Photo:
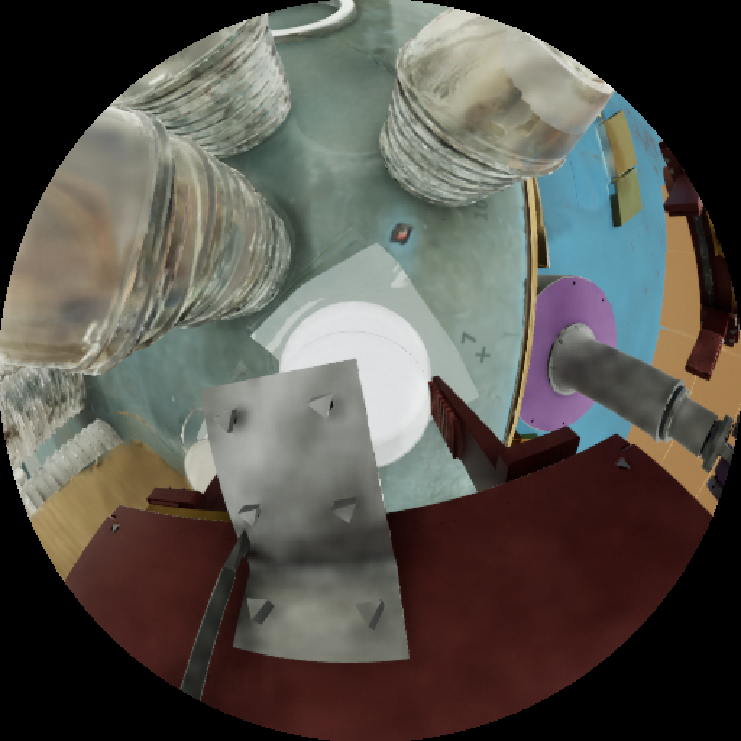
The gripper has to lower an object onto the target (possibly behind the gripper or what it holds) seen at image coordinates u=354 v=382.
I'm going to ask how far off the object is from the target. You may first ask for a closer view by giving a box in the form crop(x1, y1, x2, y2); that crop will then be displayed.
crop(180, 180, 490, 490)
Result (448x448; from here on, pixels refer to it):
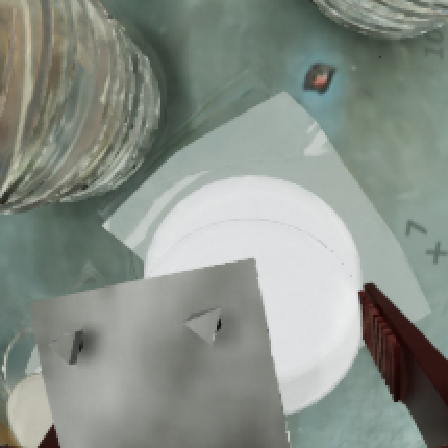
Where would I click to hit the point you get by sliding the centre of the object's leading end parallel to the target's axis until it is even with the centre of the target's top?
x=251, y=323
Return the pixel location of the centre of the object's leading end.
x=250, y=331
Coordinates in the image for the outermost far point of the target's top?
x=248, y=385
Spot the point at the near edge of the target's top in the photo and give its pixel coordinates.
x=258, y=175
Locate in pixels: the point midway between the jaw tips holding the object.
x=249, y=333
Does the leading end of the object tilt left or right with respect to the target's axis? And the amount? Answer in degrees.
1 deg left
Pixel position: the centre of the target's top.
x=252, y=291
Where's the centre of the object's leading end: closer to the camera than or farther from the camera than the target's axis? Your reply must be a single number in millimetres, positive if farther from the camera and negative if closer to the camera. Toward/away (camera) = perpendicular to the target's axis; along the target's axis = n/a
13.4
